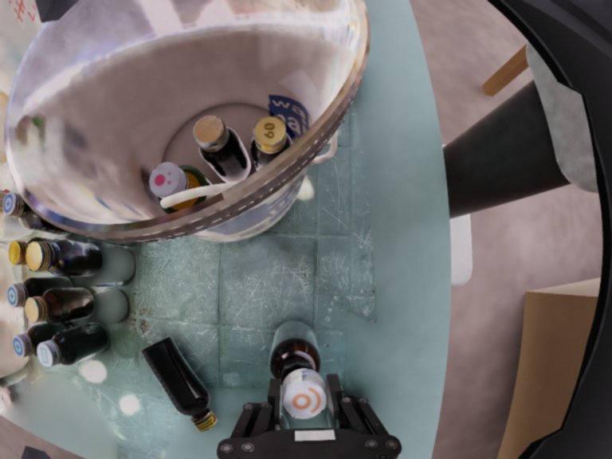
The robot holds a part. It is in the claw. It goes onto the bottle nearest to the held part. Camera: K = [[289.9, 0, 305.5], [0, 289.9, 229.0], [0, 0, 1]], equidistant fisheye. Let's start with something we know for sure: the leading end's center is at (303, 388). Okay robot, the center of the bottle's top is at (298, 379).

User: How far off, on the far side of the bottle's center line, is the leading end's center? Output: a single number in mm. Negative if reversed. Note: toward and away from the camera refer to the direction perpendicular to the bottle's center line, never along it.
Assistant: 1.8
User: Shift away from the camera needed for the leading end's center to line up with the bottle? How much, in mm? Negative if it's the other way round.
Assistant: -1.8
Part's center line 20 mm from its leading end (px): (304, 400)
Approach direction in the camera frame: [-0.06, 0.11, 0.99]
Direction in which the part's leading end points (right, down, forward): [-0.06, 0.11, 0.99]
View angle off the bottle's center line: 23°
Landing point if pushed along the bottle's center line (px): (302, 381)
